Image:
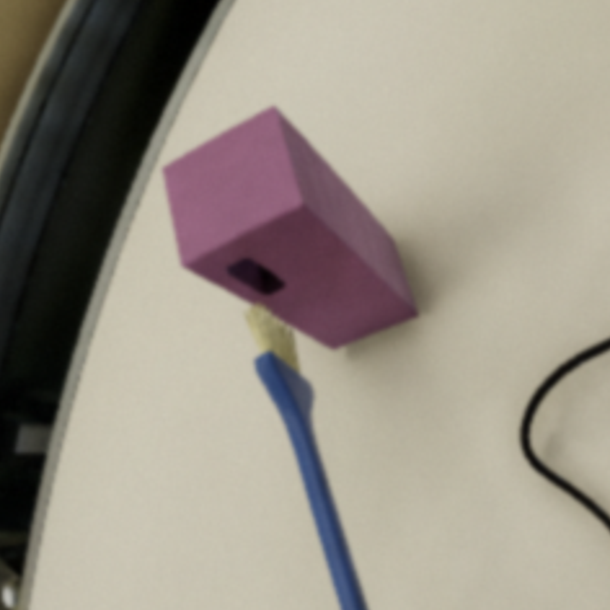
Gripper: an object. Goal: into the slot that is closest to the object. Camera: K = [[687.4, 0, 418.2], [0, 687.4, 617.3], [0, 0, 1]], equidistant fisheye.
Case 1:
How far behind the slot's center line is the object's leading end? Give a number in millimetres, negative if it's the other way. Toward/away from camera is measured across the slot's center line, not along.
-3
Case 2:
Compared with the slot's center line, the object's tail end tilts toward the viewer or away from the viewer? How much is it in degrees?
14 degrees toward
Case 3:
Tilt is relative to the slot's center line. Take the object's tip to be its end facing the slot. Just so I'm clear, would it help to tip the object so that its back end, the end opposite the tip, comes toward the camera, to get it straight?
No
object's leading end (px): [268, 319]
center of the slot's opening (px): [257, 277]
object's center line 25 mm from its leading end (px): [291, 400]
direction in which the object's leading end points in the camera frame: [-0.31, -0.93, 0.19]
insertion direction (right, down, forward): [-0.28, -0.96, -0.04]
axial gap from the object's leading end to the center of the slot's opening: 14 mm
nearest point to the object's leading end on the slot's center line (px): [269, 324]
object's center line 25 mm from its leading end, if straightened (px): [292, 410]
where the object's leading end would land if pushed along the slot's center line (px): [256, 272]
